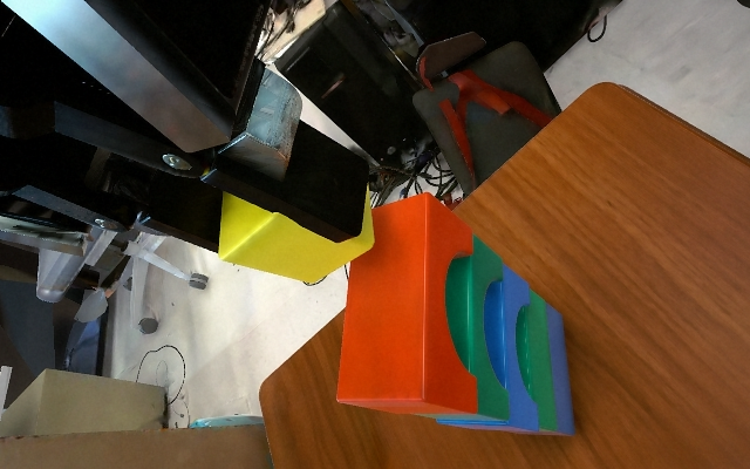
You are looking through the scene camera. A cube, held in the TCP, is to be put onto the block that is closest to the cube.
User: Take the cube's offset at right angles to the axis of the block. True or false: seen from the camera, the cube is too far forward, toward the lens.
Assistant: False

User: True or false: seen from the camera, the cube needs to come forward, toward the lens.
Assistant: True

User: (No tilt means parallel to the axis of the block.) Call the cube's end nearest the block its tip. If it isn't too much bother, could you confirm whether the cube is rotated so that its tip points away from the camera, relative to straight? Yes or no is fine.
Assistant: No

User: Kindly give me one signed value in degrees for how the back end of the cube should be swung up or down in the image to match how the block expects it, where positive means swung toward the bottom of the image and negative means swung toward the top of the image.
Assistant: -9°

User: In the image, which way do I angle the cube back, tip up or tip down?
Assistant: Tip down

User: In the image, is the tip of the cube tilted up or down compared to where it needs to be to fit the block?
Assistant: up

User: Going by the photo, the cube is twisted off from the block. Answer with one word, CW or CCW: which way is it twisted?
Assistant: CCW

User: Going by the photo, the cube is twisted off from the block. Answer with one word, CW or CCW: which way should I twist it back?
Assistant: CW

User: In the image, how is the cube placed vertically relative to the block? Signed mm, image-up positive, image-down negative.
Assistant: +11.3 mm

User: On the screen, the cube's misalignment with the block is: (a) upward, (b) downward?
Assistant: (a) upward

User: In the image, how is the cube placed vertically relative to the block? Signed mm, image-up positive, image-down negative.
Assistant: +11.3 mm
